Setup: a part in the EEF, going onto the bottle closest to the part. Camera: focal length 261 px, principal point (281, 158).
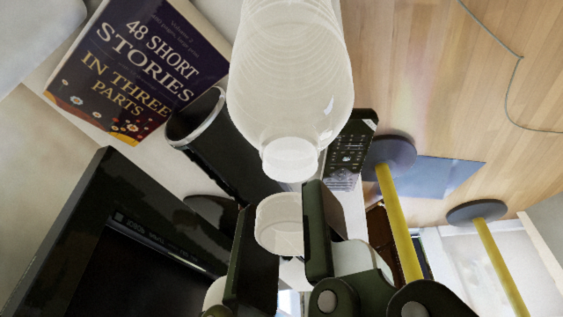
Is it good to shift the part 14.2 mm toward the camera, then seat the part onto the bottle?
No. Swing the part's rear end 9.4 deg away from the camera, pivoting on its leading end. Then make that move, and guide it straight on.
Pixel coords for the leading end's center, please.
(290, 214)
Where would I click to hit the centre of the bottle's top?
(290, 167)
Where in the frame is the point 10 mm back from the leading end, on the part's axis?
(290, 236)
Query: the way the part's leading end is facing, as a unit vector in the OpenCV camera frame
[0.04, -0.66, 0.75]
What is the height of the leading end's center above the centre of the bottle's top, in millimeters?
13.1 mm
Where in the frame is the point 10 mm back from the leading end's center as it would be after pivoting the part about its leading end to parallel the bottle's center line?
(290, 238)
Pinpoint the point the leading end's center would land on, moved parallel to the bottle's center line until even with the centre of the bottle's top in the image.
(290, 187)
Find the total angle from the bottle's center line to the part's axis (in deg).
9.5 deg
